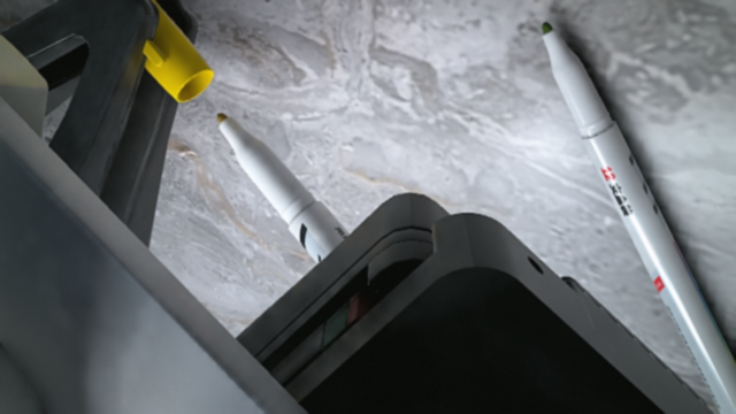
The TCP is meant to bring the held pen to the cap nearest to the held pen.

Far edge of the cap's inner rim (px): [200, 92]
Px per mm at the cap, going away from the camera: 1.7
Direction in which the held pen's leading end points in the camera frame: [-0.65, -0.74, 0.17]
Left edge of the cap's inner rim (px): [179, 99]
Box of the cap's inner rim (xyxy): [179, 71, 212, 100]

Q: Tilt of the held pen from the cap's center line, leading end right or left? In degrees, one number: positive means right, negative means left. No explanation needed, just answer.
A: 0.6

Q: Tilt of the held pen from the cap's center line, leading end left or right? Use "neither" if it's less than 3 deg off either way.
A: neither

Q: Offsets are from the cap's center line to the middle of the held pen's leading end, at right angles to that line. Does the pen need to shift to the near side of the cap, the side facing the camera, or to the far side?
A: near

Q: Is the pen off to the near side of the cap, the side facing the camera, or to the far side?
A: far
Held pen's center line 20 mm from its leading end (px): [271, 175]
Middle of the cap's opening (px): [195, 86]
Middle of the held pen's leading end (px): [218, 113]
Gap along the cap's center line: 6.4 mm
